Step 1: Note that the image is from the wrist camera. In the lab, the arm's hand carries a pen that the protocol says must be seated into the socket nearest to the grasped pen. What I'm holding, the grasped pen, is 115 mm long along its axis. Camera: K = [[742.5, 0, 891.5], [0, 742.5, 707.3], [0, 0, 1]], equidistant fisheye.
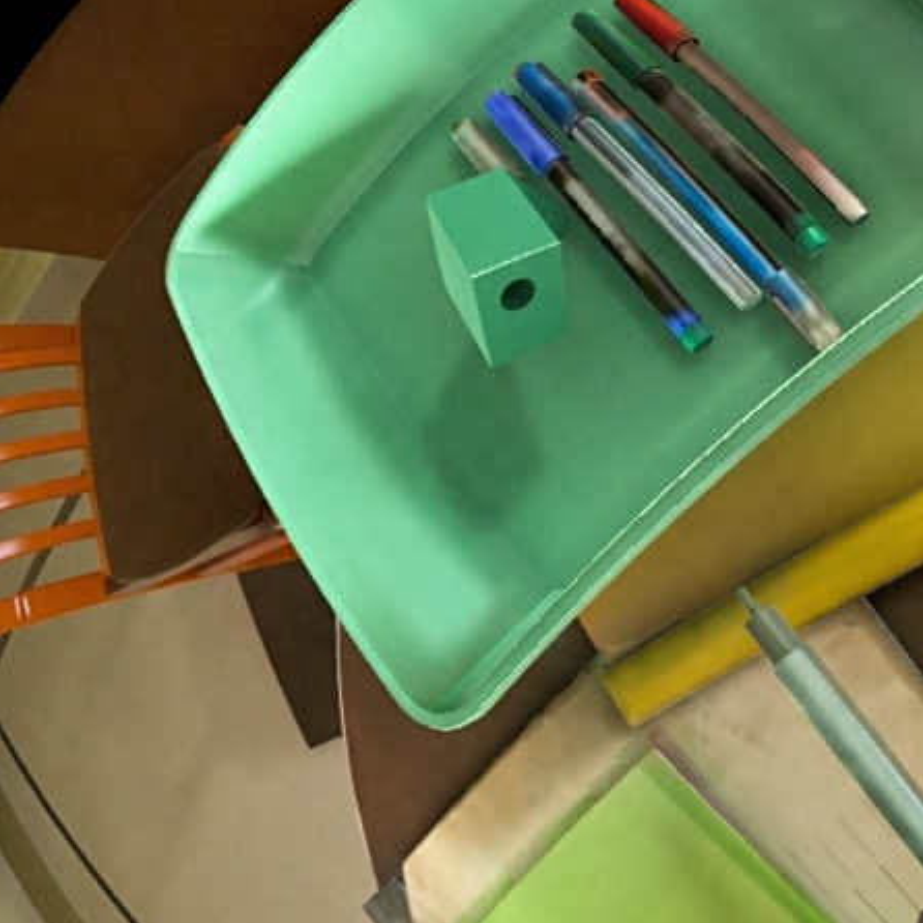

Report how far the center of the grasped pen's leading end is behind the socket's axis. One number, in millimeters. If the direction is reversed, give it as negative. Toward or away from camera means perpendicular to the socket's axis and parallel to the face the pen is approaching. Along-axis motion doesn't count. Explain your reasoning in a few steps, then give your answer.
Leading end at (738, 588), socket at (518, 294)
Gap along the axis ≈ 101.5 mm
Pushed straight in, it lands at (540, 303)
Its miss has a component of 20.4 px away from the viewer
Scale that way ≈ 2.59 px/mm
Offset = 20.4 / 2.59 = 7.9 mm
=> 7.9
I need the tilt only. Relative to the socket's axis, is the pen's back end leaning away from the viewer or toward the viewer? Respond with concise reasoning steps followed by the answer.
If it were straight, the pen would be seen about 70° from end-on
It's seen about 74° from end-on
Its back end leans 74 - 70 = 4° away from the viewer, so its leading end points toward the viewer
=> Away
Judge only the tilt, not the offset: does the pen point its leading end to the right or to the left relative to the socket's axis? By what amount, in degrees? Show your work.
Leading end at (738, 588)
50 mm back along its center line: (885, 780)
If it were straight, that would be at (880, 784)
The difference has a component of 6.0 px to the right
At about 4.99 px/mm, that's 6.0 / 4.99 = 1.2 mm
Its back end leans asin(1.2 / 50) = 1° that way, so its leading end points to the left
=> Left, 1°
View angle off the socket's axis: 42°
